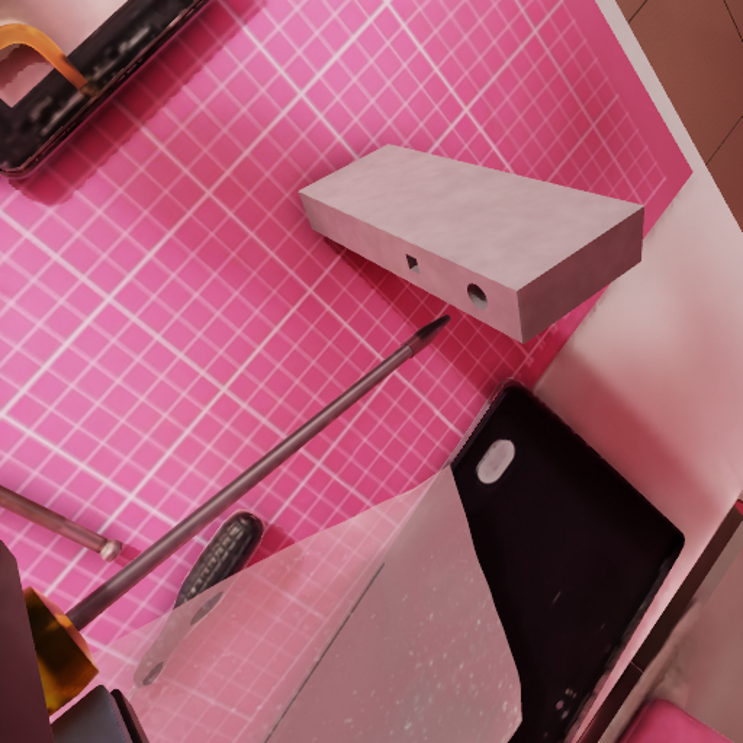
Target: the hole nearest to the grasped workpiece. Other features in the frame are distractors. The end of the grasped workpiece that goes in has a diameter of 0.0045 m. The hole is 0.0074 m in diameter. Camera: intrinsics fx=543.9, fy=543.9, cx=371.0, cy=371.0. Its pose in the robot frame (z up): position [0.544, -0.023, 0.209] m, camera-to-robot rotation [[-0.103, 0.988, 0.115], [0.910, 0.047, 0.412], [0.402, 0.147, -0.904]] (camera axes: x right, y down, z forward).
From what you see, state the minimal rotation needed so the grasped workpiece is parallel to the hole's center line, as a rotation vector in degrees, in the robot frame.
[17, 12, 3]
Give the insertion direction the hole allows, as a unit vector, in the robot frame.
[-0.57, 0.82, 0.00]
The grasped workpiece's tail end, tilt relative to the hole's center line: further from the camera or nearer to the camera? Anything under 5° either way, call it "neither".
Nearer
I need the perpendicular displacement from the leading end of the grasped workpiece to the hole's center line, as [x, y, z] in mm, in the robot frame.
[-0.3, -0.2, 0.1]
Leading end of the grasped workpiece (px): x=447, y=317
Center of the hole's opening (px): x=477, y=296
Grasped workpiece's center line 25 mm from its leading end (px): x=383, y=370
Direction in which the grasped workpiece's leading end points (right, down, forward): [0.63, -0.51, 0.58]
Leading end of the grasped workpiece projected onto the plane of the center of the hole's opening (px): x=477, y=297
